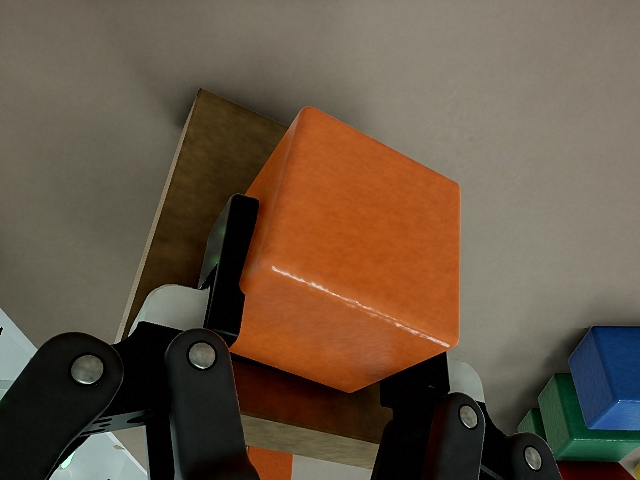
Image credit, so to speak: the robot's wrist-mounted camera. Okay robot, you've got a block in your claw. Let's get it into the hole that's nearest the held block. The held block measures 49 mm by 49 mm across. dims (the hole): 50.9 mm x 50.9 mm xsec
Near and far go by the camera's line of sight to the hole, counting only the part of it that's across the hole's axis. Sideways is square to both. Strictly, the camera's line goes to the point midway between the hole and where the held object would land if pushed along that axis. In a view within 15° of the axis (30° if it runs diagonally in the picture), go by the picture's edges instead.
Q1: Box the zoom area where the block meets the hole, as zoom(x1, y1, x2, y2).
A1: zoom(70, 110, 420, 460)
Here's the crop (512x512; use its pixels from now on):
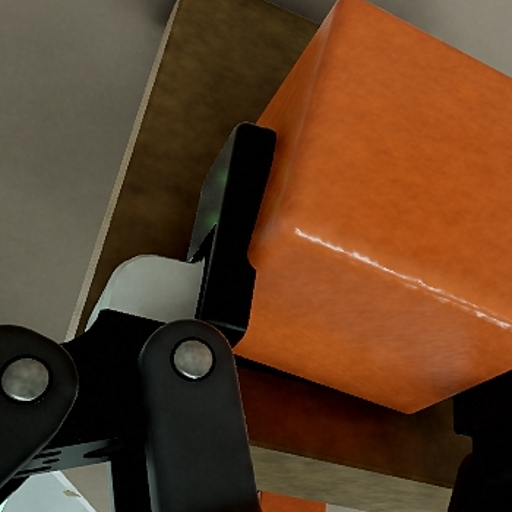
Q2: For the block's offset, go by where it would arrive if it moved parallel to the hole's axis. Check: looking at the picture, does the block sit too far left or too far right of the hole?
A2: Too far left
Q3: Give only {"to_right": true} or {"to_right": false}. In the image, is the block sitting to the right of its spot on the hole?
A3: {"to_right": false}
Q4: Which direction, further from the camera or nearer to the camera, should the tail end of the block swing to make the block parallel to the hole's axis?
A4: Further
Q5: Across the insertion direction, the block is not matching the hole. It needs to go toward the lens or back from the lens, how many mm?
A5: Back from the lens, 3 mm.
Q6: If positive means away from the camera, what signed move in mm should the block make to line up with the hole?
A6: +3 mm
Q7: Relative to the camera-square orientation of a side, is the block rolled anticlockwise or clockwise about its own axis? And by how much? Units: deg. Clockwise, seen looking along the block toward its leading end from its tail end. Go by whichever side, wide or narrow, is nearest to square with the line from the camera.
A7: 31.1° anticlockwise
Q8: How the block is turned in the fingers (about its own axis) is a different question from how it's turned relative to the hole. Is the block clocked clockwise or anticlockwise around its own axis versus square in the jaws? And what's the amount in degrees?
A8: 6.0° clockwise
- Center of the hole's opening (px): (325, 273)
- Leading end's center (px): (325, 269)
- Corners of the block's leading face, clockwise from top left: (248, 133), (436, 217), (410, 418), (180, 338)
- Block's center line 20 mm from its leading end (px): (370, 230)
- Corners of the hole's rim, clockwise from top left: (232, 144), (426, 214), (428, 414), (188, 354)
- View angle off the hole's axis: 38.3°
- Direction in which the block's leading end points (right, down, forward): [-0.46, 0.45, 0.77]
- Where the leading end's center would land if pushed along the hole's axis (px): (317, 278)
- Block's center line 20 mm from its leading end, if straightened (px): (371, 221)
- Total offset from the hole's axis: 3 mm
